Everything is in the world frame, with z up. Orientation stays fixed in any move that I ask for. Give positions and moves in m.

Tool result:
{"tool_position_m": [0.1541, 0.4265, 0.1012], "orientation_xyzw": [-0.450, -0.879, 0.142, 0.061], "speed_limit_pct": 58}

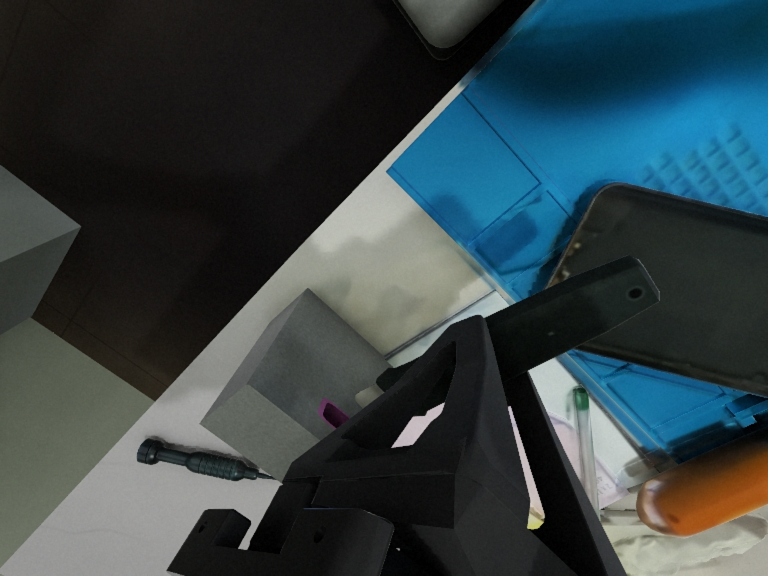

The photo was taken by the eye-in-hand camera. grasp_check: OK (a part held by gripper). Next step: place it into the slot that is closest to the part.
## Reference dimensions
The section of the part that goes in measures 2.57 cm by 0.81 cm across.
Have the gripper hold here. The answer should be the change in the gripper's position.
[0.0000, 0.0000, 0.0000]
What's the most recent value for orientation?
[-0.450, -0.879, 0.142, 0.061]
